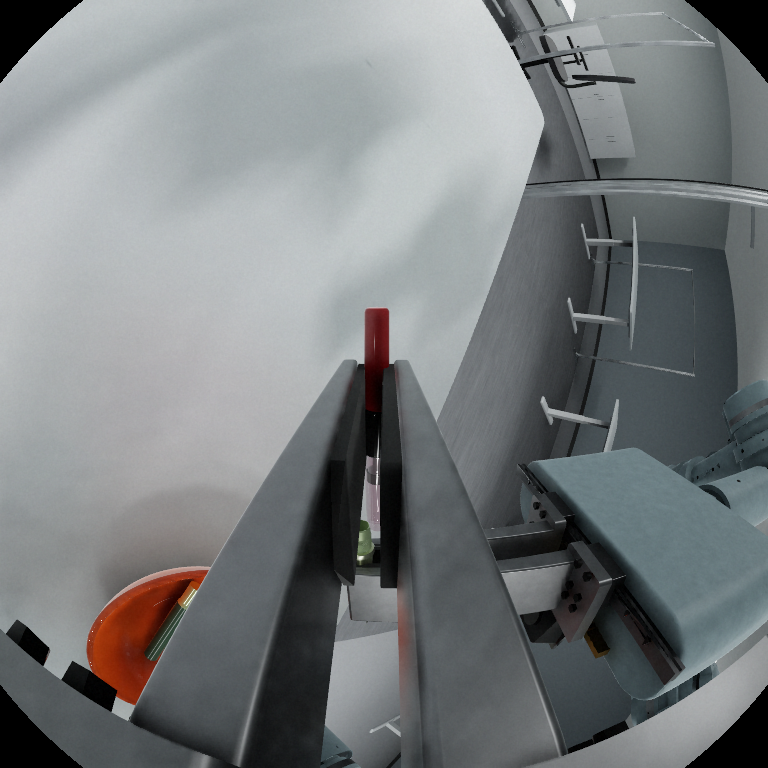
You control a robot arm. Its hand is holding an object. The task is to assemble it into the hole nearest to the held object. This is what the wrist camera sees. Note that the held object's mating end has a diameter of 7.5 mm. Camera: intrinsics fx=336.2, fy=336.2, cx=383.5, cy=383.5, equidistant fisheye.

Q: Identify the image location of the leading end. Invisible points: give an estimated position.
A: (377,526)
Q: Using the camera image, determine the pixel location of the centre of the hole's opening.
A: (358,525)
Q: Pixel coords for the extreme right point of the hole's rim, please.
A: (368,525)
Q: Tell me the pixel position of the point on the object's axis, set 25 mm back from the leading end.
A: (377,464)
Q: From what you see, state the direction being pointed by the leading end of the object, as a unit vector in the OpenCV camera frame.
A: [0.00, 0.95, 0.31]
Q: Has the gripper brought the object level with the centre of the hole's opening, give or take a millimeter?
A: no
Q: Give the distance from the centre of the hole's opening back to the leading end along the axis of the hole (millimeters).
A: 6
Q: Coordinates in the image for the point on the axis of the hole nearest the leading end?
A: (358,513)
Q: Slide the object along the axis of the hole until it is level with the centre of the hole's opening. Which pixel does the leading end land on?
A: (377,539)
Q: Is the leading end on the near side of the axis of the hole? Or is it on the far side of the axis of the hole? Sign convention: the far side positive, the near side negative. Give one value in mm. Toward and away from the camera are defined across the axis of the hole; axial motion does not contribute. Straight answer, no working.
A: -8
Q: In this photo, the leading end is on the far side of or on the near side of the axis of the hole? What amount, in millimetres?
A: 8 mm to the near side
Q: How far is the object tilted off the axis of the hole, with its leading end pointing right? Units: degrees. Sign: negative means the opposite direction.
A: 0
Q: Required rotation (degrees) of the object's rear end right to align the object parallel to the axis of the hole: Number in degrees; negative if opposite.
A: 0
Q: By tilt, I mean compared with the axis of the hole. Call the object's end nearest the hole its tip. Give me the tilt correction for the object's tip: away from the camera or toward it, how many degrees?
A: Toward the camera, 5°
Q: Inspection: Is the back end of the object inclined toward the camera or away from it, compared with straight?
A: The back end is inclined 5° toward the camera.
